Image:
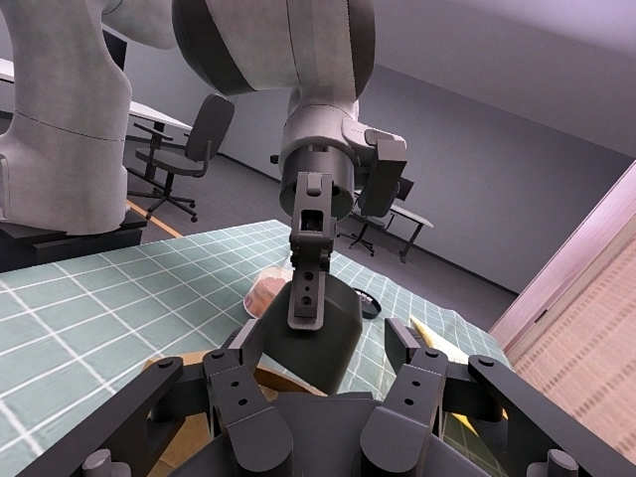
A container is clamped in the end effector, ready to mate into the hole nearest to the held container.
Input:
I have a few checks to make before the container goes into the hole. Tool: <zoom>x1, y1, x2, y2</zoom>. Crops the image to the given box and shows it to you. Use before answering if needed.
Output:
<zoom>160, 227, 410, 477</zoom>
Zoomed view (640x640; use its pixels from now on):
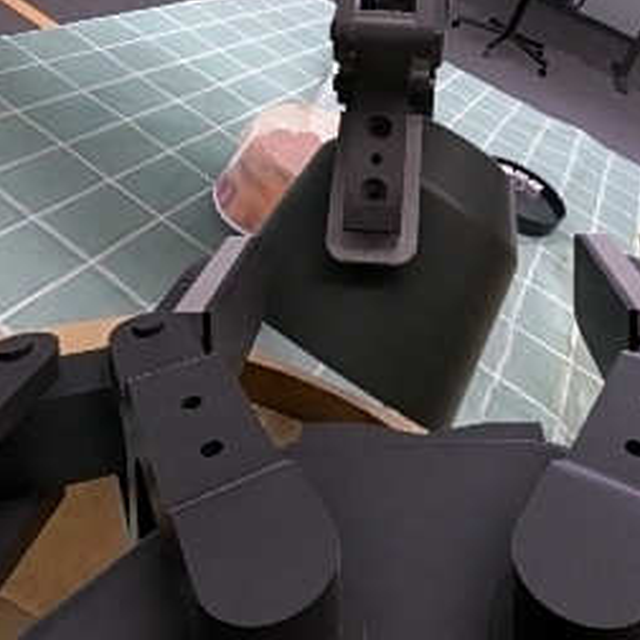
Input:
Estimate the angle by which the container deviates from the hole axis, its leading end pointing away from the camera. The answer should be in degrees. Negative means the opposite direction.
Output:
-5
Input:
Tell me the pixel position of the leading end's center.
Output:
x=329, y=356
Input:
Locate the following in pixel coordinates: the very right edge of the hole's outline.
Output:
x=439, y=474
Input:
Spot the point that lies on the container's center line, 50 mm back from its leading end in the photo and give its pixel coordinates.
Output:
x=417, y=203
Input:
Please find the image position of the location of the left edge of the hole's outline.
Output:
x=182, y=356
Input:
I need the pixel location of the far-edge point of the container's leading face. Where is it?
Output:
x=331, y=348
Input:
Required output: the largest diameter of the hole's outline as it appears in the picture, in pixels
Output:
289 px
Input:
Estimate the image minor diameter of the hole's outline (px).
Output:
74 px
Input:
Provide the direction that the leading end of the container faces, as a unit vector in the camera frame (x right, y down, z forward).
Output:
[-0.51, 0.76, -0.39]
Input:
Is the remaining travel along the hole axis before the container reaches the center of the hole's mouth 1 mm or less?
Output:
No
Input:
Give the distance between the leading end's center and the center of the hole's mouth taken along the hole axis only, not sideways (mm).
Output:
15.2 mm
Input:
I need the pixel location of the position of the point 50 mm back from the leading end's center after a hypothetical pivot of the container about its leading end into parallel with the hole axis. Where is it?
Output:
x=395, y=189
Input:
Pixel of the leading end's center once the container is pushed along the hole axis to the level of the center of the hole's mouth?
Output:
x=306, y=413
